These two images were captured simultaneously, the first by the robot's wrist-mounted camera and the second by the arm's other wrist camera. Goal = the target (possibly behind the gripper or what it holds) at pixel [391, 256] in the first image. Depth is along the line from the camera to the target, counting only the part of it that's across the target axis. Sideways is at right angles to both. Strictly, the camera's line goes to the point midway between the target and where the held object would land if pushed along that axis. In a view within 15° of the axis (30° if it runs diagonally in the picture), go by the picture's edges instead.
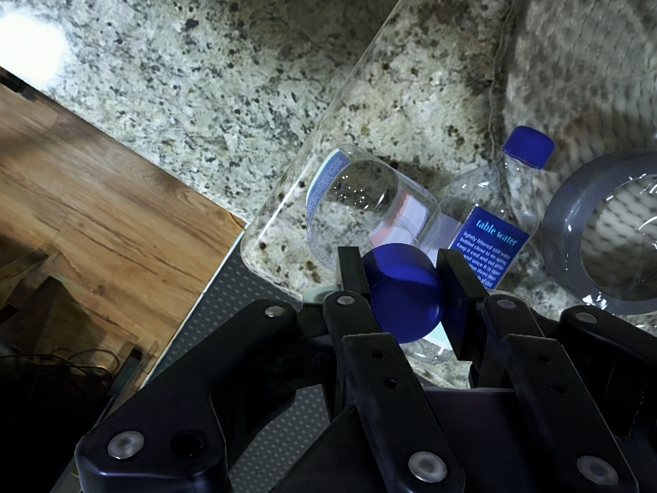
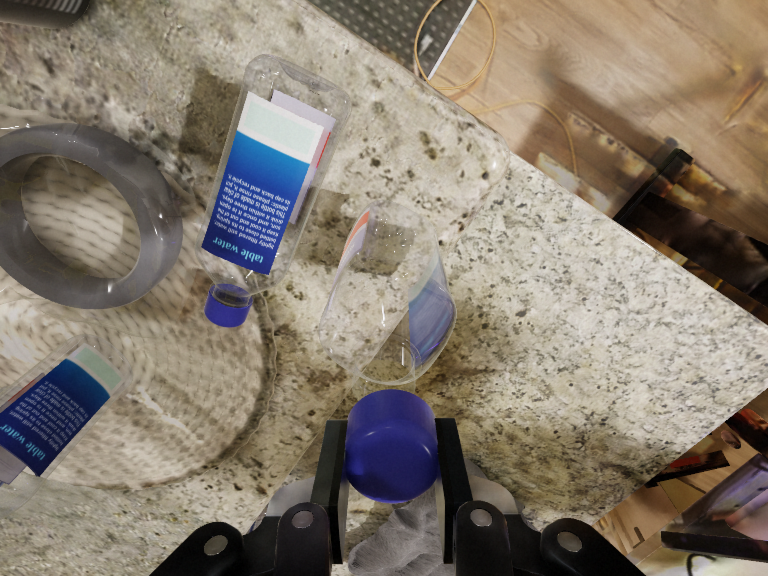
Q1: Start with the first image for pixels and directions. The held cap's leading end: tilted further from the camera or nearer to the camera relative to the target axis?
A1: Nearer

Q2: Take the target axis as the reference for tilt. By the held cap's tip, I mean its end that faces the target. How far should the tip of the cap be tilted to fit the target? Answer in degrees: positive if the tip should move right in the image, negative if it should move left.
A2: -5°

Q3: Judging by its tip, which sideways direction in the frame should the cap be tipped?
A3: Left

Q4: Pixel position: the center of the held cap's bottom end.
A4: [393, 281]

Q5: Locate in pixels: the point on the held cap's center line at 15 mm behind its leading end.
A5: [400, 302]

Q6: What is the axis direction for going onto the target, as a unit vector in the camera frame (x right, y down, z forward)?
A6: [-0.05, -0.28, 0.96]

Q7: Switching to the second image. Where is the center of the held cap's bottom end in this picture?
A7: [391, 428]

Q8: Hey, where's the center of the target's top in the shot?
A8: [383, 386]

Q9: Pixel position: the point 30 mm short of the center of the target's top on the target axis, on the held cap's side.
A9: [380, 443]

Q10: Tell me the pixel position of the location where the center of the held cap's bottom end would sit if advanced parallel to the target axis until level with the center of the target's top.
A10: [392, 382]

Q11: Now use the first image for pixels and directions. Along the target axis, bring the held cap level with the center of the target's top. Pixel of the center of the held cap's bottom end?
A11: [382, 260]

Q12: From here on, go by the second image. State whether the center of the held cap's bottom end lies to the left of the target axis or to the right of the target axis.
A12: Right

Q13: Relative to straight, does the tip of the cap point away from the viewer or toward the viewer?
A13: away

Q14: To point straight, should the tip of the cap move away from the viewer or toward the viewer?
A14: toward
